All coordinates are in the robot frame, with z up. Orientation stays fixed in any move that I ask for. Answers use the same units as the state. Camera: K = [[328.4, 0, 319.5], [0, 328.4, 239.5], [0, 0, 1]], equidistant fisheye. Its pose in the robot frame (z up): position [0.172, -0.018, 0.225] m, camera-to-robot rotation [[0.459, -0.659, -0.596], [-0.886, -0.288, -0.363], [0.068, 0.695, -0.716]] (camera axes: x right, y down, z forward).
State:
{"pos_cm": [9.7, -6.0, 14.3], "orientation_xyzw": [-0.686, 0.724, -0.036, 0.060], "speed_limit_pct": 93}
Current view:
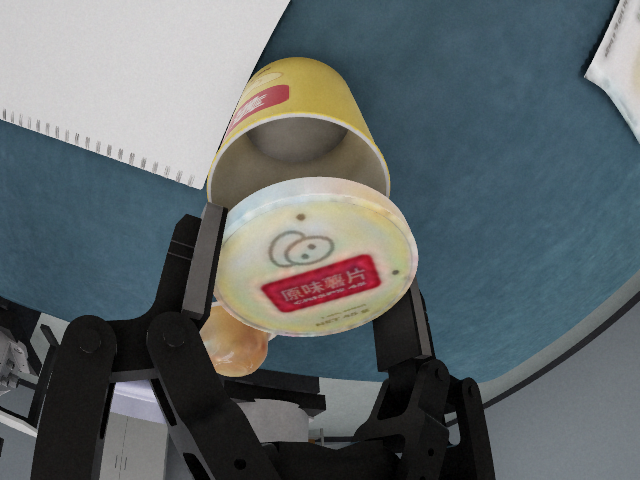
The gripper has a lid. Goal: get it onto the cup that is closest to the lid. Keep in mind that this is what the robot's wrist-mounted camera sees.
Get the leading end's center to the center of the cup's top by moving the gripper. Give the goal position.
[10.8, -5.0, 12.5]

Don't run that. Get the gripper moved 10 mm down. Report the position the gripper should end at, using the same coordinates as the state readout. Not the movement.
[9.7, -6.0, 13.3]
